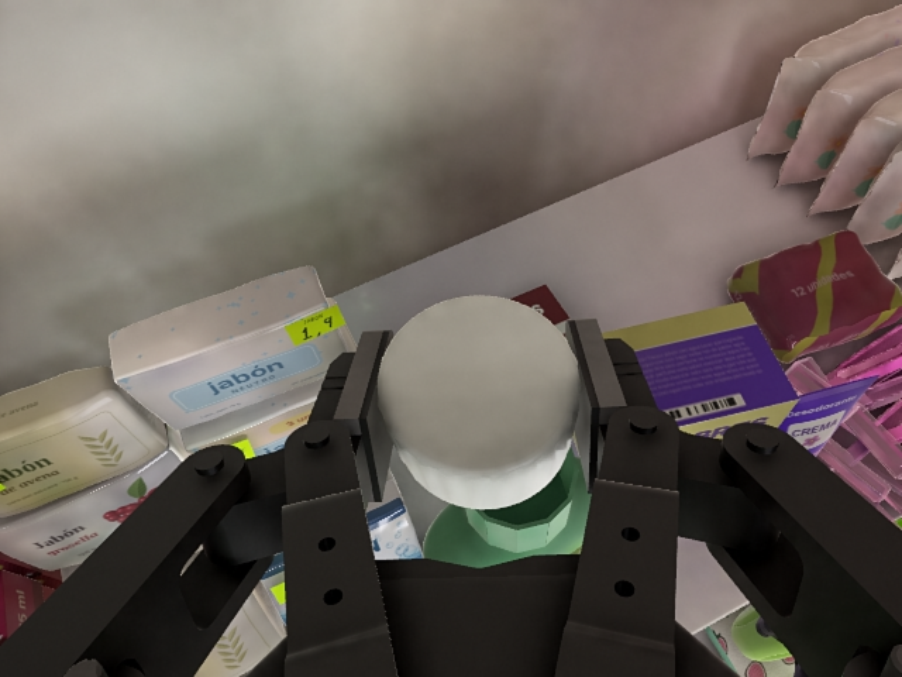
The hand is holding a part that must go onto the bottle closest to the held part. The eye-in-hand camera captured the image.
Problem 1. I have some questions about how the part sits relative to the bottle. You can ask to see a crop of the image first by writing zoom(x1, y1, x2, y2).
zoom(340, 320, 640, 620)
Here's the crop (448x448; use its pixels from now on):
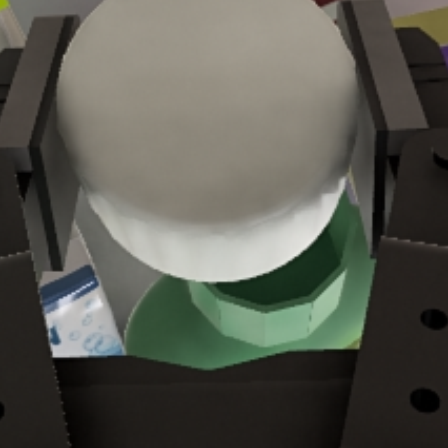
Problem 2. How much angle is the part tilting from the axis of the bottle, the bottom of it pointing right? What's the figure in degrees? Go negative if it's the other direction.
0
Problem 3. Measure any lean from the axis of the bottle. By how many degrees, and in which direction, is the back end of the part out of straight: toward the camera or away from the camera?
7°, toward the camera
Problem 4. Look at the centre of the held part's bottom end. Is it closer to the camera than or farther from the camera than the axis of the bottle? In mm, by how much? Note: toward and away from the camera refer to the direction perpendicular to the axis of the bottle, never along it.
4.1 mm closer
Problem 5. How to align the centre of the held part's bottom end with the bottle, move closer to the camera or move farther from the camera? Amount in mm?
4.1 mm farther
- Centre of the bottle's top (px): (265, 222)
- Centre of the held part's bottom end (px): (214, 158)
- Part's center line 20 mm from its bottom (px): (210, 119)
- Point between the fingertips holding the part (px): (210, 72)
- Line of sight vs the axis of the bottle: 20 degrees
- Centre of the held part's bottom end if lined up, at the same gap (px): (266, 134)
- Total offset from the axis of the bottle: 9.8 mm
